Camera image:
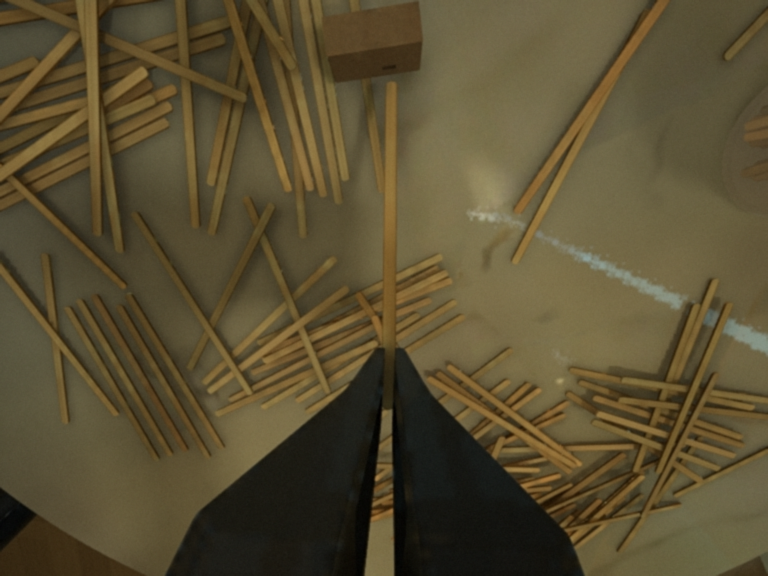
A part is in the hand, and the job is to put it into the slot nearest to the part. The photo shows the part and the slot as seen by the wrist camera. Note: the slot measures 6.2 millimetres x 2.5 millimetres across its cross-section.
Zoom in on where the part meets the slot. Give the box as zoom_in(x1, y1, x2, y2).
zoom_in(290, 10, 430, 150)
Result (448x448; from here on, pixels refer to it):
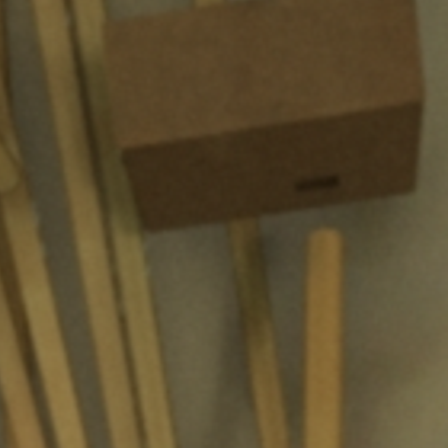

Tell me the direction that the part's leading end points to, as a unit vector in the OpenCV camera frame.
[0.01, -0.98, 0.21]

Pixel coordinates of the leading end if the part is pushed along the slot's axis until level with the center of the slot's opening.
(318, 178)

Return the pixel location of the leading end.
(325, 233)

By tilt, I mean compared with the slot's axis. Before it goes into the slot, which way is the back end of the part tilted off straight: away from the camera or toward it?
The back end is tilted 16° toward the camera.

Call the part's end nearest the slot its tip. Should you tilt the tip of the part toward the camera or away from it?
toward

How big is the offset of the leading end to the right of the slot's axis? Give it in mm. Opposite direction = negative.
+0.2

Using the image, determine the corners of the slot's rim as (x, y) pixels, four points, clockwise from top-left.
(294, 181), (340, 174), (340, 185), (295, 192)

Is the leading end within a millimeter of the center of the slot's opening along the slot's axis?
no

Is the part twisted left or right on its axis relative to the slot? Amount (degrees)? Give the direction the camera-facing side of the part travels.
Unclear from this view: probably between 28° left and 6° right. A closer look or another angle would help.

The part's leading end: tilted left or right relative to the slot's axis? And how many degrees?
right, 6°

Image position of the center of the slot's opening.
(317, 183)

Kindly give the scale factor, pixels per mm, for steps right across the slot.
7.5

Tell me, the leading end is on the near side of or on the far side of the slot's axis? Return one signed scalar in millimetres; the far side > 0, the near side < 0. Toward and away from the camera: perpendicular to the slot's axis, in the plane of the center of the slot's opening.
-1.1
